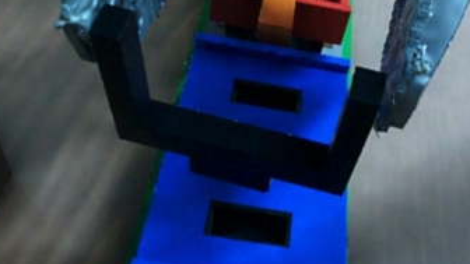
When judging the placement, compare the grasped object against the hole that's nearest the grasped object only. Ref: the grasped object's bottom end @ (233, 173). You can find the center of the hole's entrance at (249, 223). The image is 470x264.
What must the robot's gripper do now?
Swing the grasped object's upper end 2° to the right and 8° further from the camera, pivoting on its leading end. Twist it 8° anticlockwise, as seen from its upper end. Move the grasped object 6.4 mm to the right and 1.1 mm nearer to the camera. Then push it straight in.
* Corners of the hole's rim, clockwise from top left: (213, 203), (288, 215), (286, 244), (207, 232)
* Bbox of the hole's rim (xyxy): [207, 203, 288, 244]
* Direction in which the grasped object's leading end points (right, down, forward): [-0.09, 0.48, 0.87]
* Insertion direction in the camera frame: [-0.14, 0.59, 0.80]
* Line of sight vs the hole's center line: 33°
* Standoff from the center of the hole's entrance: 19.7 mm
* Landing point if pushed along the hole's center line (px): (227, 216)
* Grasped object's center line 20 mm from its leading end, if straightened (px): (240, 118)
